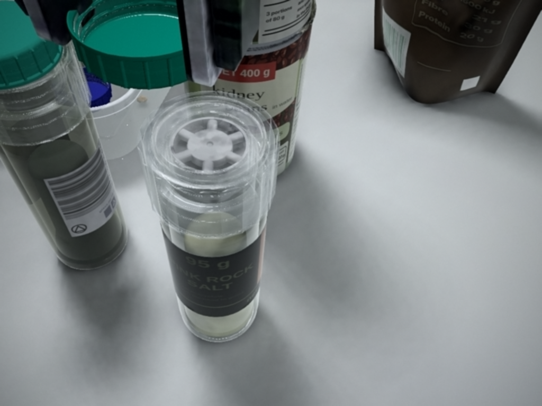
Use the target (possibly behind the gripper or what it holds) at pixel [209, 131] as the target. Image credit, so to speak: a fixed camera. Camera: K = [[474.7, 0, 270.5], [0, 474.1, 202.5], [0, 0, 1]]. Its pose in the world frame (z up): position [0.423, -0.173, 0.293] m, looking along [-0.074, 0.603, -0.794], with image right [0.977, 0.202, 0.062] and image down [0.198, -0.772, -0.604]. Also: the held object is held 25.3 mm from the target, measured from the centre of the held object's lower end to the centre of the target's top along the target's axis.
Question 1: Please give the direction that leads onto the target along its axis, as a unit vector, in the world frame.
[0.00, 0.00, -1.00]
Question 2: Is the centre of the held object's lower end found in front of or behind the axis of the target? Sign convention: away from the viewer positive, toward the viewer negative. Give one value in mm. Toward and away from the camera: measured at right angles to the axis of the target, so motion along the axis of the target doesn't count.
+9.6
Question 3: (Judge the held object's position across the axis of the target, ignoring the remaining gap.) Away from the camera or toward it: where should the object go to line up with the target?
Toward it
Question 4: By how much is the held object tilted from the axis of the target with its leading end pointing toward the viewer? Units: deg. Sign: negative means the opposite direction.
+1
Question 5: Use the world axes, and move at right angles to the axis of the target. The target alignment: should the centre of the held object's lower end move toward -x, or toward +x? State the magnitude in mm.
+x, 17.9 mm
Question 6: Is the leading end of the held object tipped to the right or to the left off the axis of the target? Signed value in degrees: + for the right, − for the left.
-1
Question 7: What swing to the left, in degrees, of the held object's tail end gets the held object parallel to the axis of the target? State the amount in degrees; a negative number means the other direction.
+1
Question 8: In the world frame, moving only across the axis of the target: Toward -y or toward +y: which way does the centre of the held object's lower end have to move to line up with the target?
-y
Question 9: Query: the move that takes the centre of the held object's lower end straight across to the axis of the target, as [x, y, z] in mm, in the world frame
[17.9, -3.0, 0.0]
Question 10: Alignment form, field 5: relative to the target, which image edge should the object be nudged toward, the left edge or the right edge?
Right edge
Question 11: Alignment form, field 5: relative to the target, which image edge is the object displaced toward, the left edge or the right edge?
Left edge
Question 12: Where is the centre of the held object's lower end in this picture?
(149, 50)
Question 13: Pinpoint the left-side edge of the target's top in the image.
(150, 136)
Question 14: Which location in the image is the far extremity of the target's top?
(203, 94)
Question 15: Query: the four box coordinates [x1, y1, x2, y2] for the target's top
[151, 94, 266, 174]
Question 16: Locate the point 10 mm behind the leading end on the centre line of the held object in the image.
(145, 19)
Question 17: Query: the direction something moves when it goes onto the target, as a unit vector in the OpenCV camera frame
[-0.06, 0.60, 0.79]
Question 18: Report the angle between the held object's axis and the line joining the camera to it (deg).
56°
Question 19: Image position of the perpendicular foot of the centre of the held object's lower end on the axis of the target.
(205, 67)
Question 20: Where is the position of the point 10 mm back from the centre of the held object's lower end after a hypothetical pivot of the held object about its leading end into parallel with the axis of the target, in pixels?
(144, 19)
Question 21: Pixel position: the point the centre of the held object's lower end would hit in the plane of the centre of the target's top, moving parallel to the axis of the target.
(160, 115)
